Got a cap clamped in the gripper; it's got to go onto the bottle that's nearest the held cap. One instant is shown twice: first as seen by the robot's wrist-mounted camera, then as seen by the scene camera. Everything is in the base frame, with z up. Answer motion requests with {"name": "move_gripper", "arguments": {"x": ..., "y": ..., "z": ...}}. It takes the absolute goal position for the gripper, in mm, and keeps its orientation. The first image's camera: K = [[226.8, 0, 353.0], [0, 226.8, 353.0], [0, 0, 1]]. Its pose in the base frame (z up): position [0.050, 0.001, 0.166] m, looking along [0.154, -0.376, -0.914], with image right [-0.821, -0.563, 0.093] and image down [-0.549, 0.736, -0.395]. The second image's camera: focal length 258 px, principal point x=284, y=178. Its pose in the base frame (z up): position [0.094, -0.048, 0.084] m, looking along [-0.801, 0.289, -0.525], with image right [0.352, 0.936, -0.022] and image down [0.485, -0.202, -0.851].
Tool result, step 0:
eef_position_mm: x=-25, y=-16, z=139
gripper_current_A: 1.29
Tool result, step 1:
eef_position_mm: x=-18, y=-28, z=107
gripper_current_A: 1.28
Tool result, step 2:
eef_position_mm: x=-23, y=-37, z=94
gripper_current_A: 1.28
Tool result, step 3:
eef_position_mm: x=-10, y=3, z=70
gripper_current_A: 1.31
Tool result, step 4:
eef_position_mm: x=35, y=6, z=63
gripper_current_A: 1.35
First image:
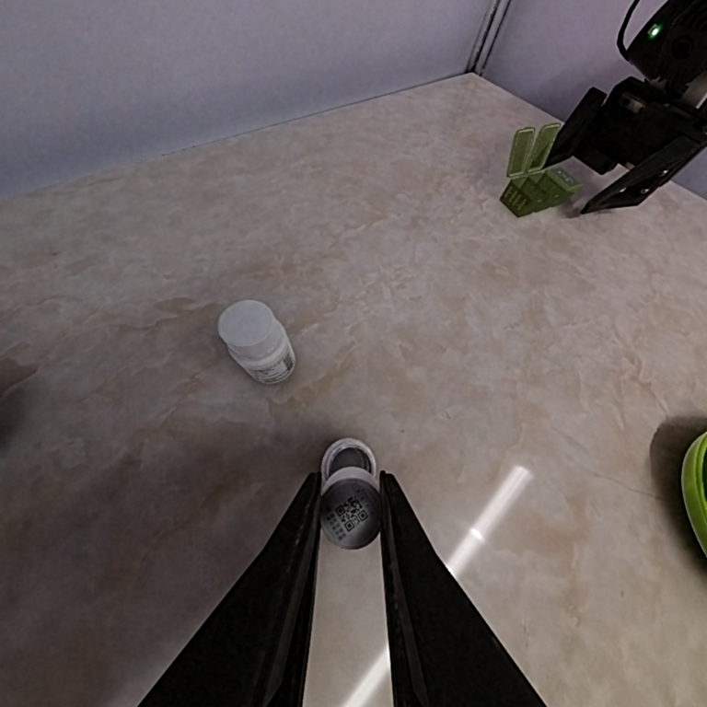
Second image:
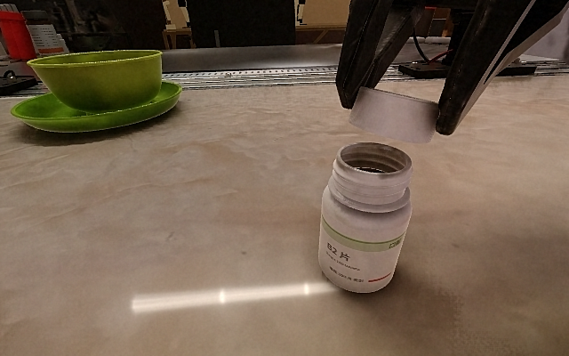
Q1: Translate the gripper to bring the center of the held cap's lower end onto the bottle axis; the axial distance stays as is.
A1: {"name": "move_gripper", "arguments": {"x": 41, "y": -3, "z": 63}}

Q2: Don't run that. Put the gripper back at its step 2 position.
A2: {"name": "move_gripper", "arguments": {"x": -23, "y": -37, "z": 94}}
